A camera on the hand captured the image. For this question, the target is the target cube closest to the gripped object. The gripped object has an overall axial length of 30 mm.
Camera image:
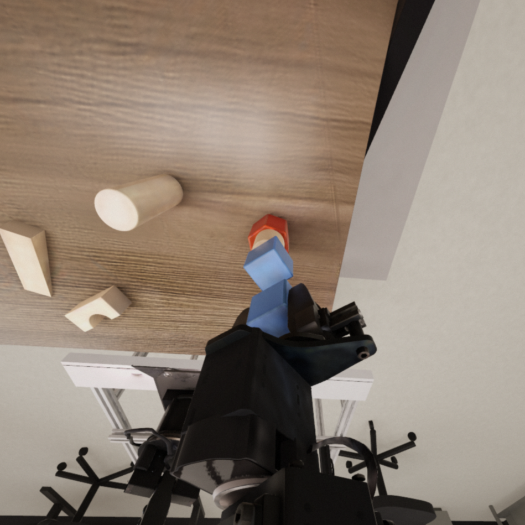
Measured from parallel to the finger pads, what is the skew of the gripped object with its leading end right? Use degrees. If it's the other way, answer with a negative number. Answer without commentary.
0
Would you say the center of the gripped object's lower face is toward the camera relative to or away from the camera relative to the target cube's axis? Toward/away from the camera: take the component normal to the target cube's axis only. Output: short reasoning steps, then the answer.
Leading end at (279, 301), target cube at (268, 271)
Gap along the axis ≈ 27.7 mm
Pushed straight on, it lands at (281, 282)
Its miss has a component of 9.4 px away from the camera
Scale that way ≈ 1.11 px/mm
Offset = 9.4 / 1.11 = 8.5 mm
Answer: away
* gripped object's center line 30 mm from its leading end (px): (278, 329)
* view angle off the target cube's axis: 27°
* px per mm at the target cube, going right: 1.3
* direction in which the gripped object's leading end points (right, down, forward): [-0.02, -0.59, 0.81]
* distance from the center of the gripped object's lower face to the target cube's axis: 13.8 mm
